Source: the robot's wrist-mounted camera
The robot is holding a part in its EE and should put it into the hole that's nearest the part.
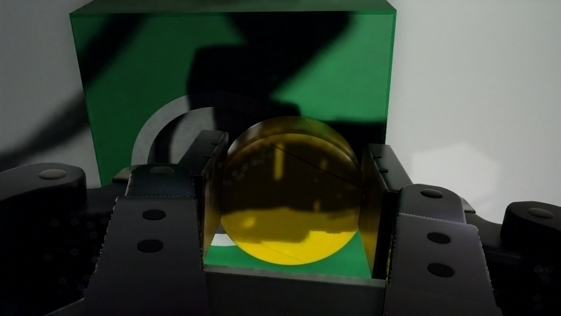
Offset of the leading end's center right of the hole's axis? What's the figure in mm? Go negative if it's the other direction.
20.6

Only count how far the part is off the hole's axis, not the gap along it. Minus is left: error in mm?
20.6 mm

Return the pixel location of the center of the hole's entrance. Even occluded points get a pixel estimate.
[219, 174]

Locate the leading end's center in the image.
[290, 179]

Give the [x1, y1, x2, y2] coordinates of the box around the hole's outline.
[147, 106, 291, 234]

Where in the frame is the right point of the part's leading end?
[358, 186]

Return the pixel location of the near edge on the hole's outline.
[223, 107]

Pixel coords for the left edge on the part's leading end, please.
[221, 173]

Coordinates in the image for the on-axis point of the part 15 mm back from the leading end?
[291, 207]

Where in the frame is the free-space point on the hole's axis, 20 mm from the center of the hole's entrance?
[210, 211]

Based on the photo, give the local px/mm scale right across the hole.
3.5

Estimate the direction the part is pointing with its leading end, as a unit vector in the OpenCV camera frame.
[0.01, -0.46, 0.89]

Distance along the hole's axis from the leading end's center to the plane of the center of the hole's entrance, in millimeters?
0.6 mm

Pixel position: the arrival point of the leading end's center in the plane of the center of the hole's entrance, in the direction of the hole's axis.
[290, 178]

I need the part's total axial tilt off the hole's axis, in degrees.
1 degree
